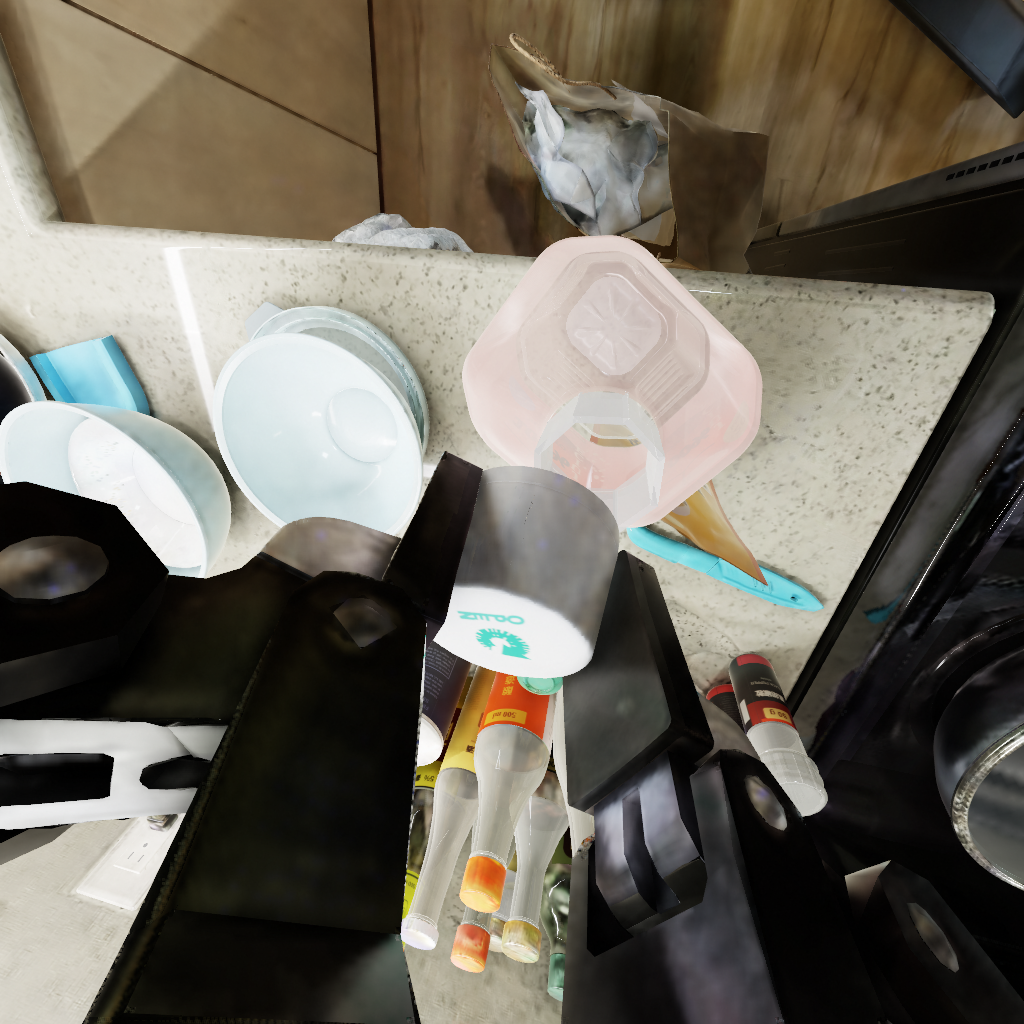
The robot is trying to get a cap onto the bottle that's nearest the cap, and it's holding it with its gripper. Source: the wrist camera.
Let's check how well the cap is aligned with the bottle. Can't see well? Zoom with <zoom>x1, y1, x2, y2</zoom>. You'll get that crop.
<zoom>330, 280, 750, 700</zoom>
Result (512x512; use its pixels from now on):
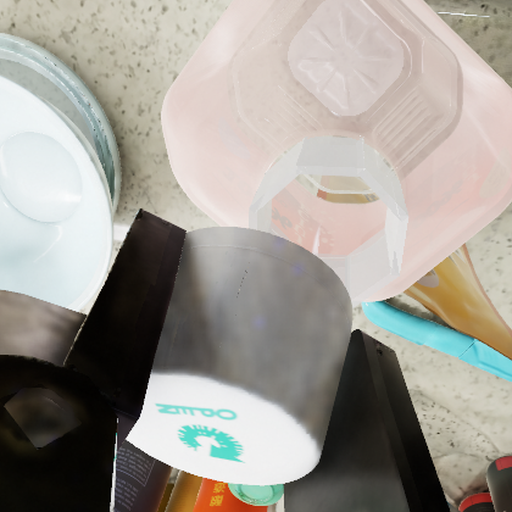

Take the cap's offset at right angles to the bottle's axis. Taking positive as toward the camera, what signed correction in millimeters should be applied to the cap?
+8 mm

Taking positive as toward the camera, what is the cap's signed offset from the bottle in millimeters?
-8 mm

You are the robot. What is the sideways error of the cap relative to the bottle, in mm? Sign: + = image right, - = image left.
-10 mm

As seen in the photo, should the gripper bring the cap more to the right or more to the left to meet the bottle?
It should bring it more to the right.

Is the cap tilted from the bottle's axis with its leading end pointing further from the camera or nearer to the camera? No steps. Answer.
nearer

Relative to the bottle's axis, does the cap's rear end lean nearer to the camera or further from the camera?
further
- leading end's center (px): (246, 303)
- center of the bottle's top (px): (324, 241)
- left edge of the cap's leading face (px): (147, 279)
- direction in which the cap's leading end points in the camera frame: [0.25, -0.73, 0.64]
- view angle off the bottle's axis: 23 deg
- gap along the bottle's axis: 11 mm
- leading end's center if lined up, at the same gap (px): (320, 271)
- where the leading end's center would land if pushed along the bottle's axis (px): (257, 271)
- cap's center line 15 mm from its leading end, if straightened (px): (228, 358)
